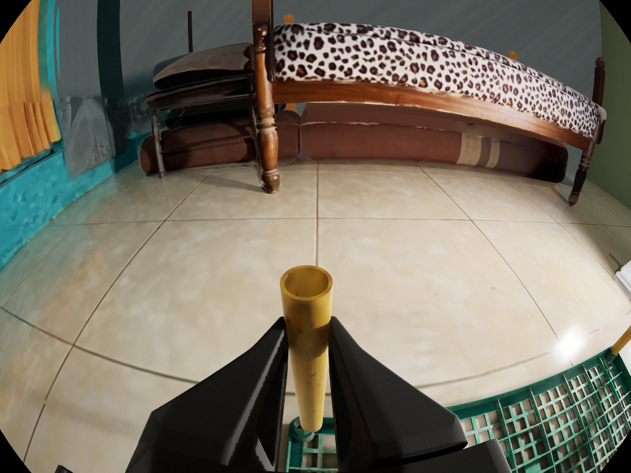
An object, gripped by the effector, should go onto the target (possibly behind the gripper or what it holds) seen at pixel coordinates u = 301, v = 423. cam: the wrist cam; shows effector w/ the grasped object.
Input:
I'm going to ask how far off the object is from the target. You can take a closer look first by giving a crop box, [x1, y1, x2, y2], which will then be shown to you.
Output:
[260, 370, 360, 470]
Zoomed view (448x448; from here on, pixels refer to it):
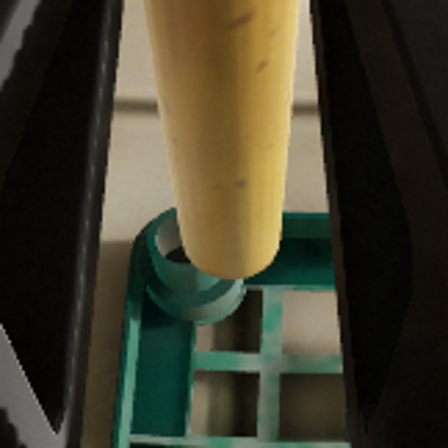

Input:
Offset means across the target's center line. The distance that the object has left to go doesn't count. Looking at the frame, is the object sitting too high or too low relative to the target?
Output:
Too low

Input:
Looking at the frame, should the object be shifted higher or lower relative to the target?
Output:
Higher

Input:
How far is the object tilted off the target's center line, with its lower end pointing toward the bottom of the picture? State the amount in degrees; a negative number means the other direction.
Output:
1.8

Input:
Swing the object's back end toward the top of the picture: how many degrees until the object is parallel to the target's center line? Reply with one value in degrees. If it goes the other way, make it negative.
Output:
-1.8

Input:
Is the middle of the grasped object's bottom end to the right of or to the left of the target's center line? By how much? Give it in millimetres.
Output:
10 mm right

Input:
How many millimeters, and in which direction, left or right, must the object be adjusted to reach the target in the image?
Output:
10 mm, left

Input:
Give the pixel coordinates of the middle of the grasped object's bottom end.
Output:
(230, 236)

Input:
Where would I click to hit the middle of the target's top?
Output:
(184, 238)

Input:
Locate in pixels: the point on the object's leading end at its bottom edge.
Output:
(230, 280)

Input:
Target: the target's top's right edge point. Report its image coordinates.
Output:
(221, 239)

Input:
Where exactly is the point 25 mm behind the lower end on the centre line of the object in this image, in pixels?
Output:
(229, 201)

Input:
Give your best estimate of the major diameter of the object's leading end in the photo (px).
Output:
98

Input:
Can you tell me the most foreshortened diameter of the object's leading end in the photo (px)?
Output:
85

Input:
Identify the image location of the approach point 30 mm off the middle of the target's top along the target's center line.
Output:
(174, 202)

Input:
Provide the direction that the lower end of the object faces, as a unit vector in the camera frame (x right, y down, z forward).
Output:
[0.00, 0.85, 0.53]

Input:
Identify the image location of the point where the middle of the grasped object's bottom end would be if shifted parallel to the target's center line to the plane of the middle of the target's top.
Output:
(232, 248)

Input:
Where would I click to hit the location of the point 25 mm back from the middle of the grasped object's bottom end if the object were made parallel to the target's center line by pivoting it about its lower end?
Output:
(227, 205)
